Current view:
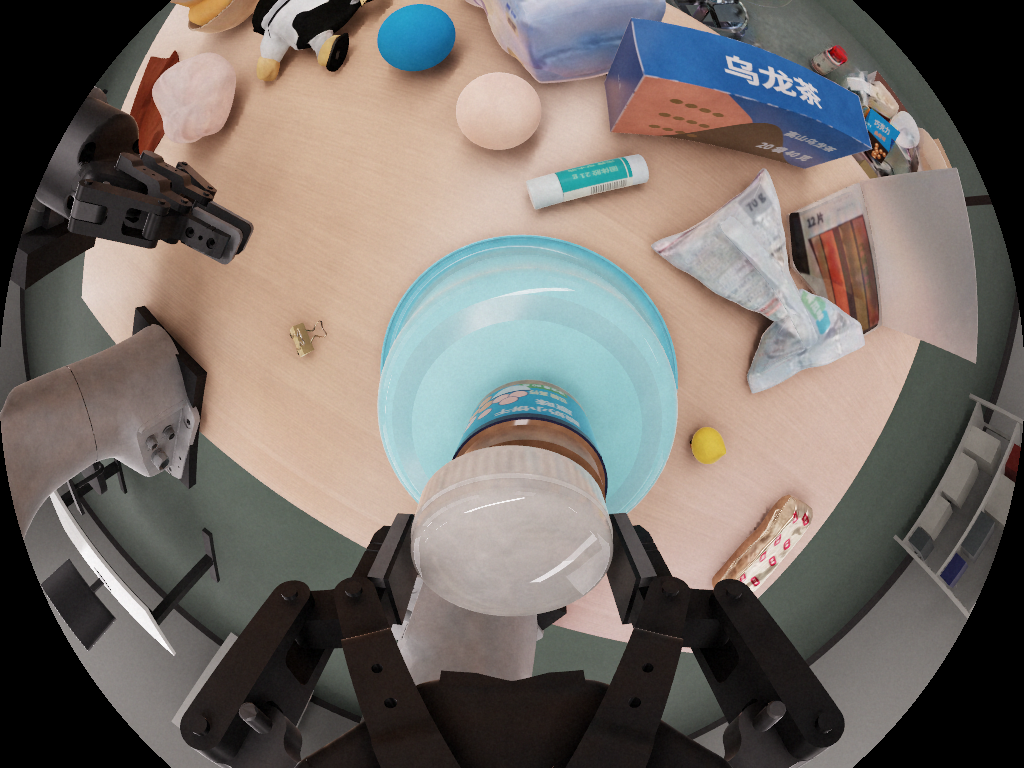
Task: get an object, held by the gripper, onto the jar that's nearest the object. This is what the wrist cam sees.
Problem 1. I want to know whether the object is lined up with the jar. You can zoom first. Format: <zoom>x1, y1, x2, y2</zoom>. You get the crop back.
<zoom>360, 310, 720, 670</zoom>
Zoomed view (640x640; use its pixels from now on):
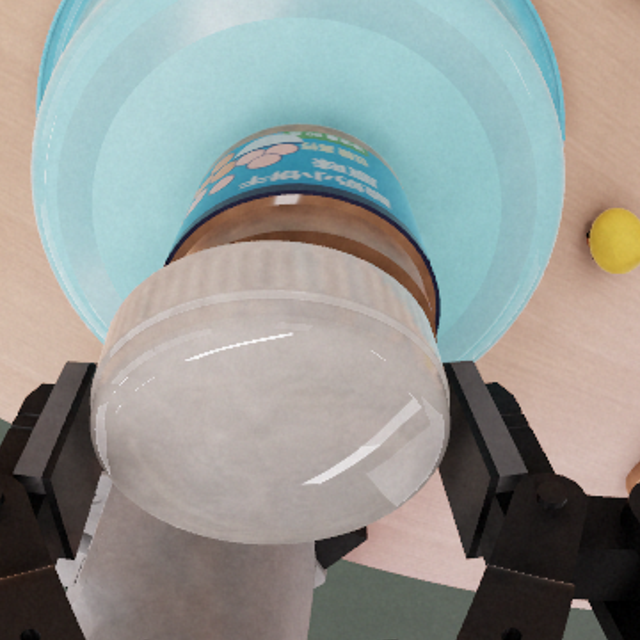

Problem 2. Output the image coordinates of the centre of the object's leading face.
(270, 375)

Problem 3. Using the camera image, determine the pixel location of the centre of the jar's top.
(296, 355)

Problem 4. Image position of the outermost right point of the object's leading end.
(431, 373)

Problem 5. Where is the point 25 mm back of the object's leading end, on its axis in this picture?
(270, 469)

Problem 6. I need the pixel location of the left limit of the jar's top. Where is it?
(155, 344)

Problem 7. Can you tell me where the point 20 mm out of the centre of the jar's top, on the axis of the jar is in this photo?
(293, 417)

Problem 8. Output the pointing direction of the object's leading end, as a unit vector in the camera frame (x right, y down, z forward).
[0.00, -0.40, 0.92]

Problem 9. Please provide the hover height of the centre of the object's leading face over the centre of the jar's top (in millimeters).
6.5 mm

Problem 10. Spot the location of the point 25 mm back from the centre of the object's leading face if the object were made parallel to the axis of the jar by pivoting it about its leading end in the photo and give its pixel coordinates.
(262, 460)

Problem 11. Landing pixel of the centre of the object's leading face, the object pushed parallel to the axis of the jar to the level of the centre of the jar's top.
(271, 357)

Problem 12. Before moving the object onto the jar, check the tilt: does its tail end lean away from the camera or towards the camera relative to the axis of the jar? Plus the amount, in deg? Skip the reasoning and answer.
away, 6 degrees

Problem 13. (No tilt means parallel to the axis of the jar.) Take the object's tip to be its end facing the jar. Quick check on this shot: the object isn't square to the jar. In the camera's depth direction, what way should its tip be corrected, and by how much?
Away from the camera, 6°

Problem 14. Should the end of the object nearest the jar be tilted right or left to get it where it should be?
right

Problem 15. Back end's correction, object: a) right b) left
b
